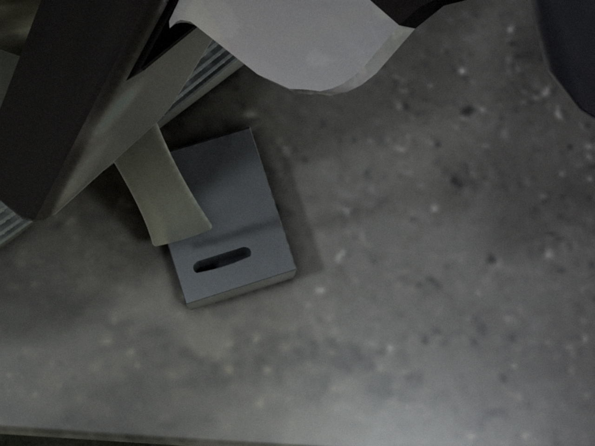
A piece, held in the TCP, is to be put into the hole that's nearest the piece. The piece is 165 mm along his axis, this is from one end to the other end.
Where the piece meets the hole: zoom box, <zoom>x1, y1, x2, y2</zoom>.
<zoom>90, 120, 300, 330</zoom>
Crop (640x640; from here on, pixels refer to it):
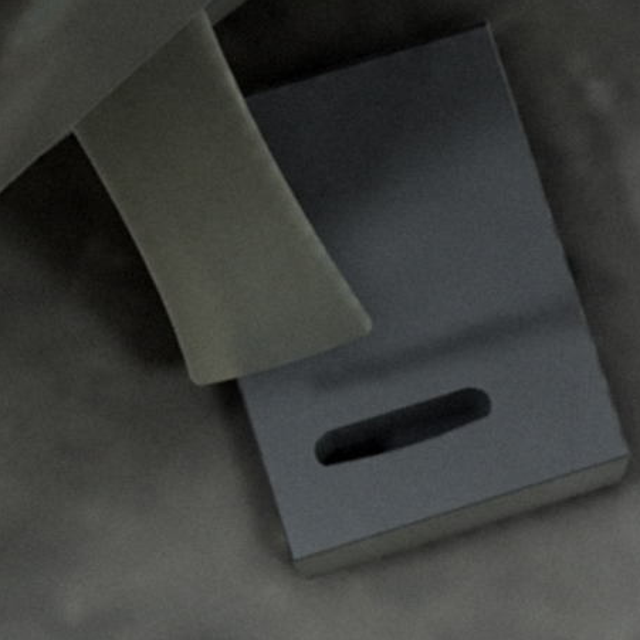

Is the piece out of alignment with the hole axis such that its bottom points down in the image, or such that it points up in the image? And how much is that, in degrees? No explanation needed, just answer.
1 degree up

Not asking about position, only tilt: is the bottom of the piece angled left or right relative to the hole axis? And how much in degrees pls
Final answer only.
0 degrees

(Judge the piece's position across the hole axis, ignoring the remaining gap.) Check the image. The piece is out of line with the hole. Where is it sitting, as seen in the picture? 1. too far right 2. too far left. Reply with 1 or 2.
2

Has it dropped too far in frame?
No

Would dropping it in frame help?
Yes
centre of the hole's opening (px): [403, 427]
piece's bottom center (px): [282, 352]
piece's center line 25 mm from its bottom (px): [251, 299]
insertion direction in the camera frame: [-0.05, 0.18, 0.98]

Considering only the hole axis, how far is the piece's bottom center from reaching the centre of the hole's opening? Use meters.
Can't tell exactly from nearly end-on: roughly 0.0050 to 0.0290 m. A look from the side would help.
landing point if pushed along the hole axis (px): [297, 384]
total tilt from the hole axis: 2 degrees
